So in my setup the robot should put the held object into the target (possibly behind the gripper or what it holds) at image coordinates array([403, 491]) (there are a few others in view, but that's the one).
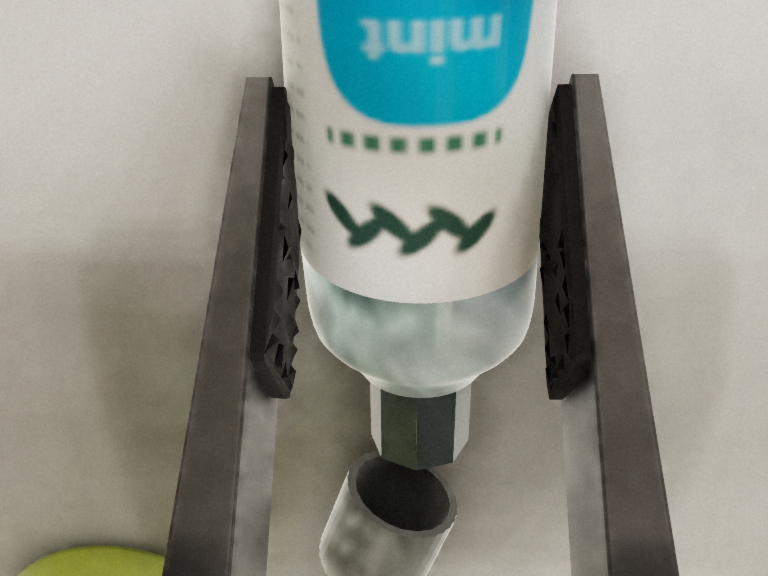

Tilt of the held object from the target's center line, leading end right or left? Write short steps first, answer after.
Leading end at (419, 437)
50 mm back along its center line: (419, 213)
If it were straight, that would be at (515, 226)
The difference has a component of 91.5 px left
At about 5.78 px/mm, that's 91.5 / 5.78 = 15.8 mm
Its tail end leans asin(15.8 / 50) = 18° that way, so its leading end points right
So: Right
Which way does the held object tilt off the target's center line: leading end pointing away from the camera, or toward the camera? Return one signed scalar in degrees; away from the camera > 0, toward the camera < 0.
6
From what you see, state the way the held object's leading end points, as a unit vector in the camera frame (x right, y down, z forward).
[0.02, 0.86, 0.50]
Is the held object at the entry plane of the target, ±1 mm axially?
No
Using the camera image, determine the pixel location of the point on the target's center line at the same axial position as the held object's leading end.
(426, 440)
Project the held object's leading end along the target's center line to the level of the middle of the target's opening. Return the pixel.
(396, 488)
